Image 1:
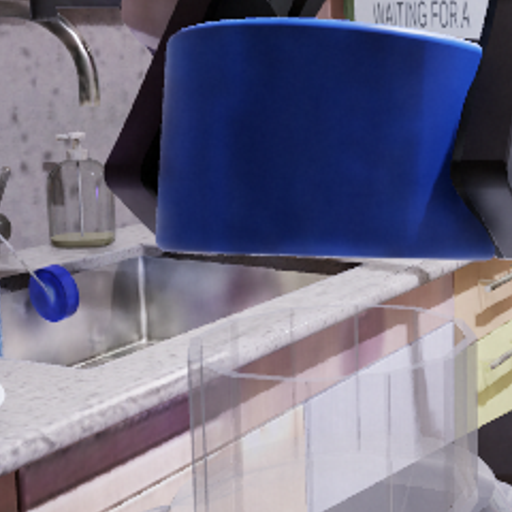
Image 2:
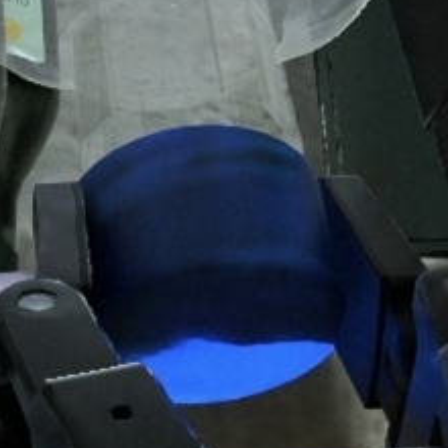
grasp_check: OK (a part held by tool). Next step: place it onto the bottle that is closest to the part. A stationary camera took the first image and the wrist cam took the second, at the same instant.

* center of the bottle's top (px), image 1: (334, 337)
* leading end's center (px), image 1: (331, 256)
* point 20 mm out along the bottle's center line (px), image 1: (330, 183)
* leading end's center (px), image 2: (192, 205)
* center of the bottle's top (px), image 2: (185, 148)
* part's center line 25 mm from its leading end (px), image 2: (210, 336)
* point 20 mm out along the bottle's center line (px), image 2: (200, 256)
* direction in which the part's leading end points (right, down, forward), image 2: [-0.02, -0.76, 0.65]
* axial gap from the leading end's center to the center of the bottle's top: 10.7 mm
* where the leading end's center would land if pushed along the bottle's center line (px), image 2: (184, 149)
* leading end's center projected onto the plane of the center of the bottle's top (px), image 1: (333, 338)
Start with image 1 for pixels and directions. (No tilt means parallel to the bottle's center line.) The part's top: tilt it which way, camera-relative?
Toward the camera.
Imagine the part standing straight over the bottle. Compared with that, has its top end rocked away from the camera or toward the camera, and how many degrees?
Away from the camera, 10.9 degrees.
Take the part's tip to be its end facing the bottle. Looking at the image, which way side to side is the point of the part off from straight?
Left
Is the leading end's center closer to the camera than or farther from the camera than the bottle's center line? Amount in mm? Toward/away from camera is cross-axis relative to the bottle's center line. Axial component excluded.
closer, 0.1 mm
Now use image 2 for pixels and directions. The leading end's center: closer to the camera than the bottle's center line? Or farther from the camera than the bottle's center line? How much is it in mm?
farther, 0.2 mm
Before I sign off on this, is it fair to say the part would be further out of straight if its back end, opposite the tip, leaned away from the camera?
No
